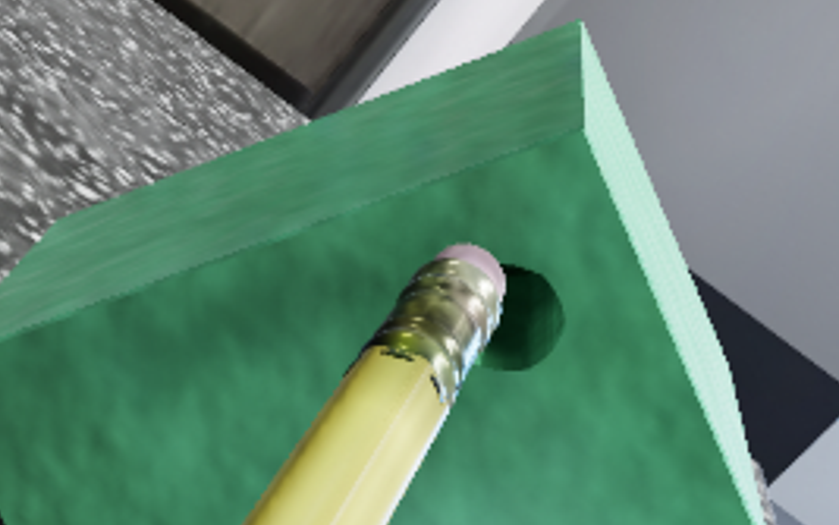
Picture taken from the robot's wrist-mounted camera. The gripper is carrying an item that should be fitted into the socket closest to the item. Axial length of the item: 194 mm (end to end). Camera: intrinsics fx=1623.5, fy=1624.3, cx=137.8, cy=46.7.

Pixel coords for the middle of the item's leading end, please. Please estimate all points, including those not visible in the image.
(469,275)
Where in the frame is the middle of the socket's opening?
(504,318)
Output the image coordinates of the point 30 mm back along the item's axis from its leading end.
(349,467)
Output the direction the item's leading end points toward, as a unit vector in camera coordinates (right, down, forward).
[0.44, -0.30, 0.85]
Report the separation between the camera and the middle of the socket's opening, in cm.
14.1 cm
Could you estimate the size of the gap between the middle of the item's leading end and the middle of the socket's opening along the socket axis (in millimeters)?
4.3 mm
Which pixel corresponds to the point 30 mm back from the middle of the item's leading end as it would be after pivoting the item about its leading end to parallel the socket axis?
(443,444)
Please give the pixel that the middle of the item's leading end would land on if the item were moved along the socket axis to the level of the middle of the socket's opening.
(472,257)
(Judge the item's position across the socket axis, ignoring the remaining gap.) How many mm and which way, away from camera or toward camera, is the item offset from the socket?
4.9 mm toward the camera.
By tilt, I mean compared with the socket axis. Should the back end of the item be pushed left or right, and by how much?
Right, 11°
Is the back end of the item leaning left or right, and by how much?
Left, 11°
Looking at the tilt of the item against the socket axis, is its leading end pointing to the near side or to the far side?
Near side
